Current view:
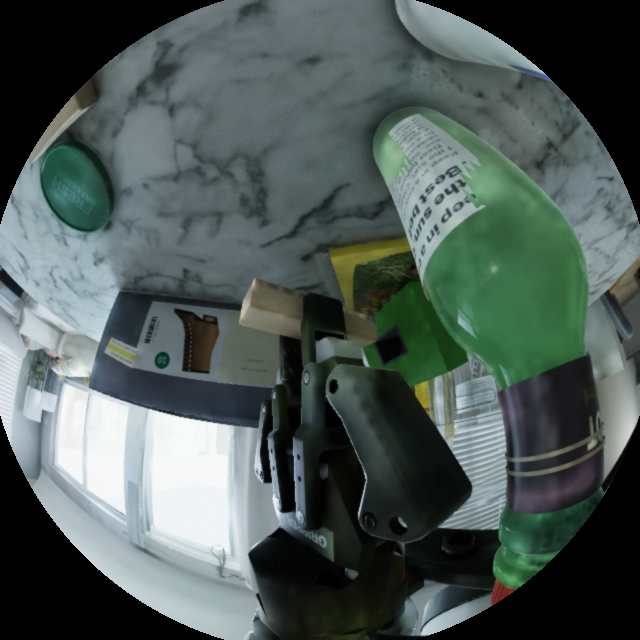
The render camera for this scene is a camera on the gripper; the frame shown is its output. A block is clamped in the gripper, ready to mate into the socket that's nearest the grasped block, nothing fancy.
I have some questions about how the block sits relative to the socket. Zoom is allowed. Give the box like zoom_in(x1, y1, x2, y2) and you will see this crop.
zoom_in(250, 210, 530, 490)
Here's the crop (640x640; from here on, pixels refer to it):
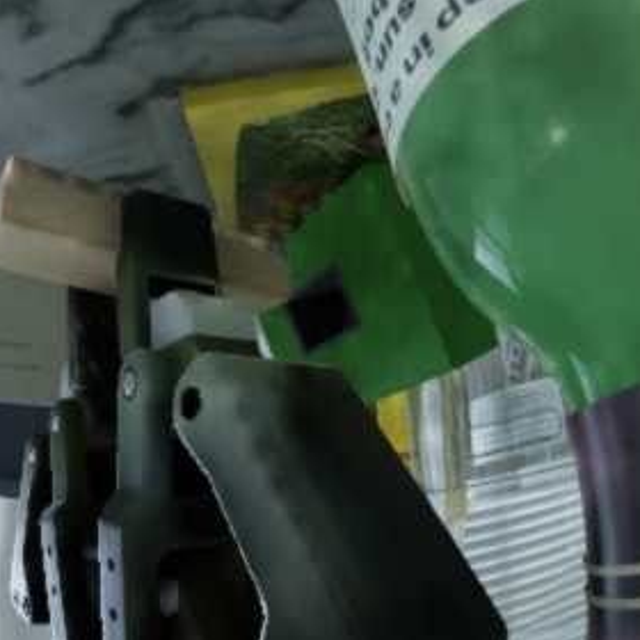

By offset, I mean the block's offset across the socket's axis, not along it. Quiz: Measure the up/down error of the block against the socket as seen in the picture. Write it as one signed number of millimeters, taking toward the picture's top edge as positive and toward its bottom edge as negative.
+11.8 mm

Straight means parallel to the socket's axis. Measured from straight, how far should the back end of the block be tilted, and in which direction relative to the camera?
8°, away from the camera

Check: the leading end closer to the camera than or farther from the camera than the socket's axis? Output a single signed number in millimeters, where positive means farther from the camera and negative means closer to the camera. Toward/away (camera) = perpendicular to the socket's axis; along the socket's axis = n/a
-19.8

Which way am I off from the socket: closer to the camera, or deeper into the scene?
Closer to the camera.

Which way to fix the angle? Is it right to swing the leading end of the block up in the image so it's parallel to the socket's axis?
Yes

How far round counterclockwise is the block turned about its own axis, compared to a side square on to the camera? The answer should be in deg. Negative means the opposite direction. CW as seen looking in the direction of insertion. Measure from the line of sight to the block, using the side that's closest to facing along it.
27

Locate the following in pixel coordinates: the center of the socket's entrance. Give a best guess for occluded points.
(318, 312)

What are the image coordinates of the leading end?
(260, 286)

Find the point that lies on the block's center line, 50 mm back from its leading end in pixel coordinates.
(92, 243)

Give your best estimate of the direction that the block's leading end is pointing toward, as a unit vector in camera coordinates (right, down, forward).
[0.87, 0.23, 0.44]

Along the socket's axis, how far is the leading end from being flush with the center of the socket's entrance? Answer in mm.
34.6 mm

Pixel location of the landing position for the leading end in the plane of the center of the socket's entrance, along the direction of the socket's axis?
(349, 267)
